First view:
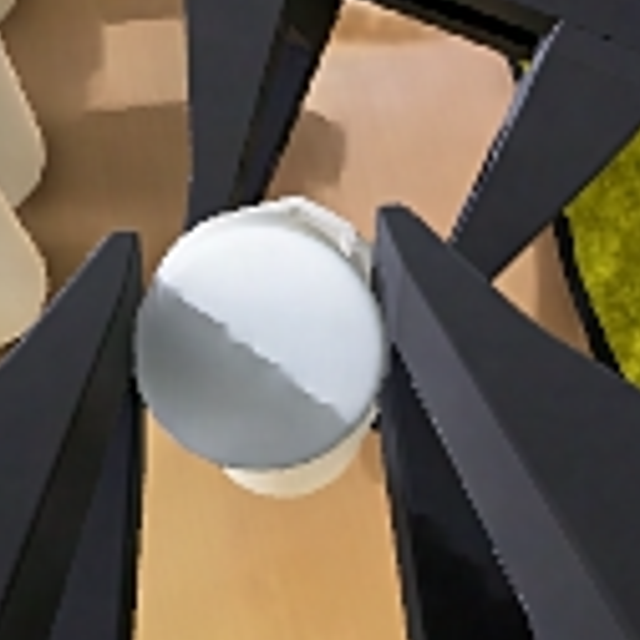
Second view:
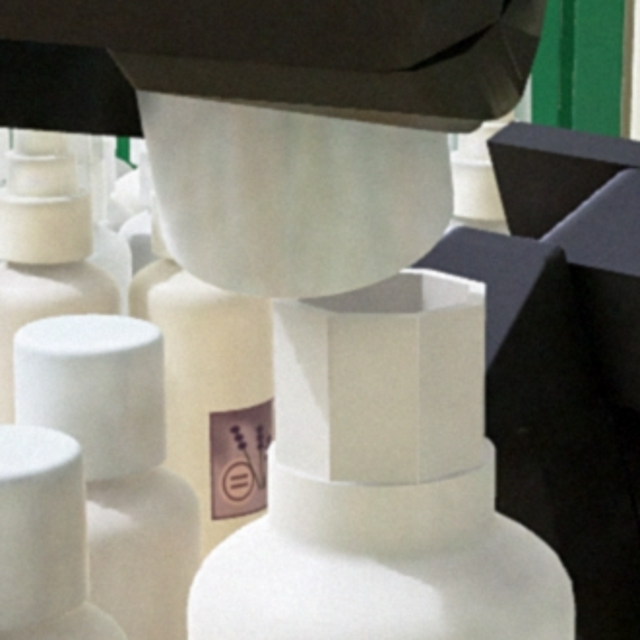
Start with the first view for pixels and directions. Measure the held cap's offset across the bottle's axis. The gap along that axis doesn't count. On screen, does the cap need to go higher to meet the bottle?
Yes
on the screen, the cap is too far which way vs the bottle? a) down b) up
a
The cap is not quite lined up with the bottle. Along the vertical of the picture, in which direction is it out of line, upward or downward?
Downward
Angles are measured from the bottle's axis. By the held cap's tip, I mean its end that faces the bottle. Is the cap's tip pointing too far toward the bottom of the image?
No
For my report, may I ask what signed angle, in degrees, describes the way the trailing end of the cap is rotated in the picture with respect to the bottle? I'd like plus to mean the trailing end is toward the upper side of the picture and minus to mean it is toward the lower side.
-23°
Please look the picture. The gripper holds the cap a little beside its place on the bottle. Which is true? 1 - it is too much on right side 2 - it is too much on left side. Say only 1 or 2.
2
